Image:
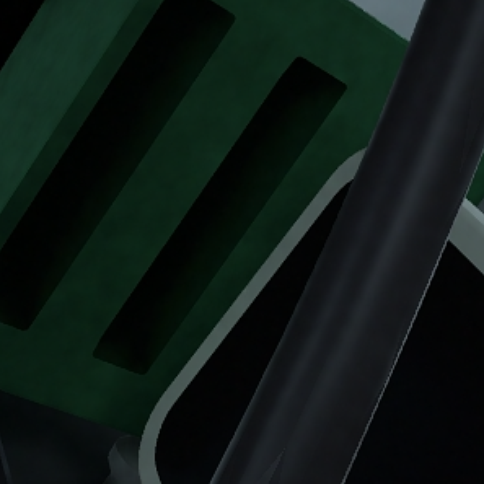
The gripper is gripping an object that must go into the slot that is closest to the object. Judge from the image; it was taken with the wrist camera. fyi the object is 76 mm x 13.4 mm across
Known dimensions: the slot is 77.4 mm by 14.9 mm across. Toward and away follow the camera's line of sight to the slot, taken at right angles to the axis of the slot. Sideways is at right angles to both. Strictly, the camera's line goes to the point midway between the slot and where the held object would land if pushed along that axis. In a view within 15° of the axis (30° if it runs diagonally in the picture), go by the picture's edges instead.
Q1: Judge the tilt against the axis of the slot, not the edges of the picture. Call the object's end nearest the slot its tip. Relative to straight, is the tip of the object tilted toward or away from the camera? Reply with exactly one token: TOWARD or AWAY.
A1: AWAY

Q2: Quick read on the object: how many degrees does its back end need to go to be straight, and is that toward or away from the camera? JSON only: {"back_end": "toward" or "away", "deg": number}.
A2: {"back_end": "away", "deg": 5}

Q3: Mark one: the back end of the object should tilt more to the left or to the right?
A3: right

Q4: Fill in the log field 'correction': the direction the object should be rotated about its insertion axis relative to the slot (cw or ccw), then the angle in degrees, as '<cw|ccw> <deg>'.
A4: ccw 2

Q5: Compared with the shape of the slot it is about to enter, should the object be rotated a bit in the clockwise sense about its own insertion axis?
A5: No

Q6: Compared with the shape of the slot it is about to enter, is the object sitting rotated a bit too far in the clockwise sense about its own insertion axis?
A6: Yes
